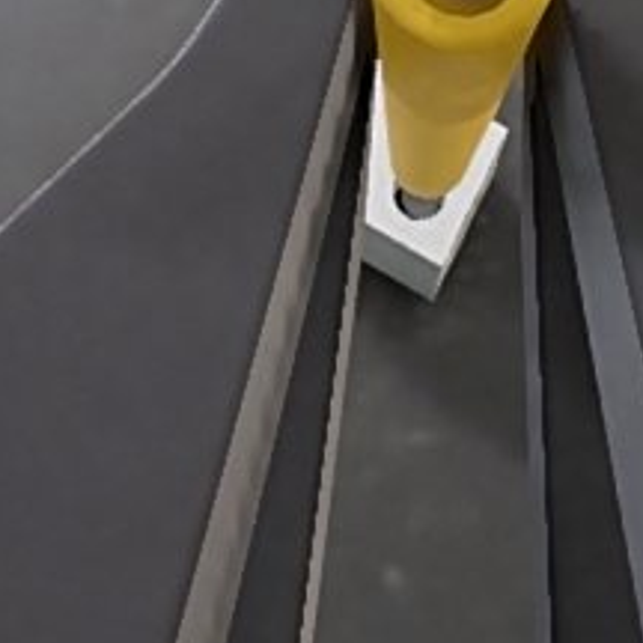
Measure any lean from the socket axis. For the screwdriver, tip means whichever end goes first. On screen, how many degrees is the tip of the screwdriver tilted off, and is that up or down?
7.7°, up
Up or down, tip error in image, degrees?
Up 7.7°
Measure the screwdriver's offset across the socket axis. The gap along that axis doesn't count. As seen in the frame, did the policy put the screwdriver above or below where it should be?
Below
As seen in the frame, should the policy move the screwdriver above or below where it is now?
Above
